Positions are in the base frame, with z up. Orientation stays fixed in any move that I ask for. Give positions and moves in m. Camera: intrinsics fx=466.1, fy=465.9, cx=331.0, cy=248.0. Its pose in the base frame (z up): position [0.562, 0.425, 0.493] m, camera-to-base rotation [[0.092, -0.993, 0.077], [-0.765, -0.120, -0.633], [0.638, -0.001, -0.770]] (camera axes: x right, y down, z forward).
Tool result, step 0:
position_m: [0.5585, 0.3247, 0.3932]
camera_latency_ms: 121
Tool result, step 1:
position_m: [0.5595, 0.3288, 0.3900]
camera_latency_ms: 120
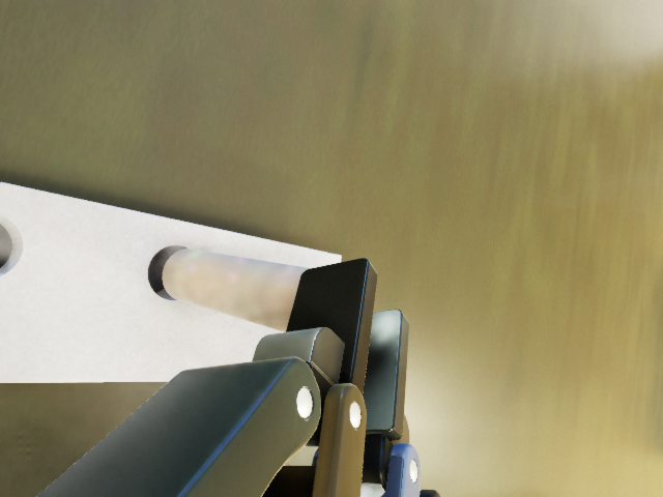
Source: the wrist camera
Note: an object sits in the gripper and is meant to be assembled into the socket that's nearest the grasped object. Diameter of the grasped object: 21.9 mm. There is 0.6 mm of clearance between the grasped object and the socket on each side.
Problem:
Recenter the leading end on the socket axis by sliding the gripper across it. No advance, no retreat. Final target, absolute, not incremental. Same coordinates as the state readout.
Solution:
[0.5598, 0.3321, 0.3900]
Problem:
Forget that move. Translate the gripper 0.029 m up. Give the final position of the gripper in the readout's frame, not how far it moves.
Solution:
[0.5595, 0.3288, 0.4190]
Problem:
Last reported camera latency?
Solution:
120 ms
